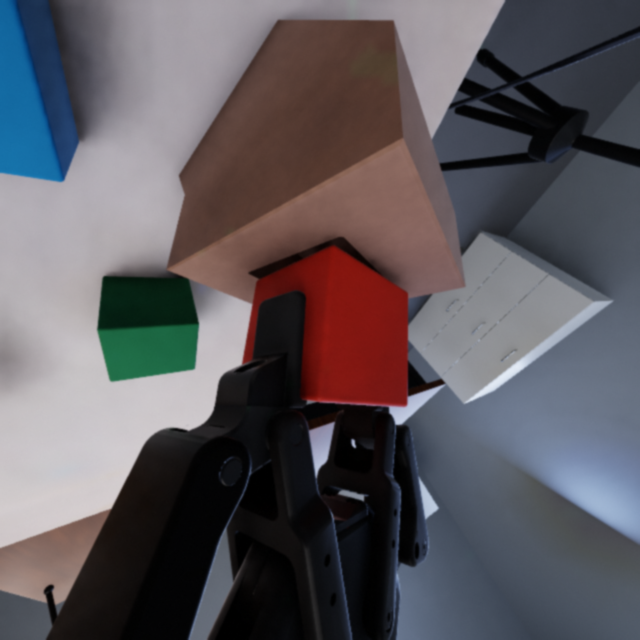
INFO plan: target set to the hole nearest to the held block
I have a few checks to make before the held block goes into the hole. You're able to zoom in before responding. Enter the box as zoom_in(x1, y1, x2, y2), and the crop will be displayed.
zoom_in(180, 130, 480, 430)
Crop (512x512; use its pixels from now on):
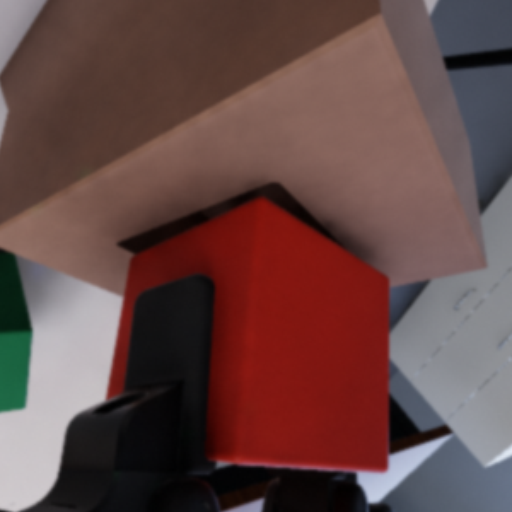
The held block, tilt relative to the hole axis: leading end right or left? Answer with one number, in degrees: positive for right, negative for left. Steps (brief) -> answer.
Leading end at [258, 265]
30 mm back along its center line: [248, 377]
If it were straight, that would be at [255, 377]
The difference has a component of 7.0 px left
At about 4.07 px/mm, that's 7.0 / 4.07 = 1.7 mm
Its rear end leans asin(1.7 / 30) = 3° that way, so its leading end points right
Answer: 3
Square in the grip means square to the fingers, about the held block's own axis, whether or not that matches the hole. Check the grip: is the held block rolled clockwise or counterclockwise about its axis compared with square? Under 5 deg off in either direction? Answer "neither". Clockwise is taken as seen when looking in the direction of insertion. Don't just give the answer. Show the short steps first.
Across its leading end, its midline runs from [183, 228] to [315, 293]
Square in the fingers, that would run from [194, 224] to [305, 295]
So it's rolled about 8° counterclockwise
Answer: counterclockwise
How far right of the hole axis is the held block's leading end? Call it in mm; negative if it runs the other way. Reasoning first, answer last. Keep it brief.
Leading end at [258, 265], hole at [246, 258]
Gap along the axis ≈ 3.9 mm
Pushed straight in, it lands at [258, 252]
Its miss has a component of 12.4 px right
Scale that way ≈ 3.67 px/mm
Offset = 12.4 / 3.67 = 3.4 mm
Answer: 3.4
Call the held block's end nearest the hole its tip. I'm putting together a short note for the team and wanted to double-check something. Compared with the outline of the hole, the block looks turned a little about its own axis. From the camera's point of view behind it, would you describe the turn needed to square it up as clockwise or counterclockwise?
Clockwise
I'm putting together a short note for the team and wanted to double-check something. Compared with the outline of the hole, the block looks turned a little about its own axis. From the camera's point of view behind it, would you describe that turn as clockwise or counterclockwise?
Counterclockwise
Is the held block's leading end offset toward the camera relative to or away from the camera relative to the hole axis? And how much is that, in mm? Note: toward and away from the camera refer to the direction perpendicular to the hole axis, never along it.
toward, 3.7 mm
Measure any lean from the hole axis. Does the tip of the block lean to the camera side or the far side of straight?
It leans to the camera side, by 2°.
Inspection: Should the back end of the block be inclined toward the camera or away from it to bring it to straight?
The back end should be inclined 2° toward the camera.
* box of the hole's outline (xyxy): [113, 180, 368, 302]
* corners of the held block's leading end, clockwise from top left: [128, 255], [262, 191], [391, 276], [256, 306]
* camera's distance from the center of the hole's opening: 12.3 cm
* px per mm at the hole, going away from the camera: 1.6
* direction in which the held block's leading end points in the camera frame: [0.10, -0.96, 0.27]
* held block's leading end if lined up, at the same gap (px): [245, 270]
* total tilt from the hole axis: 4 deg
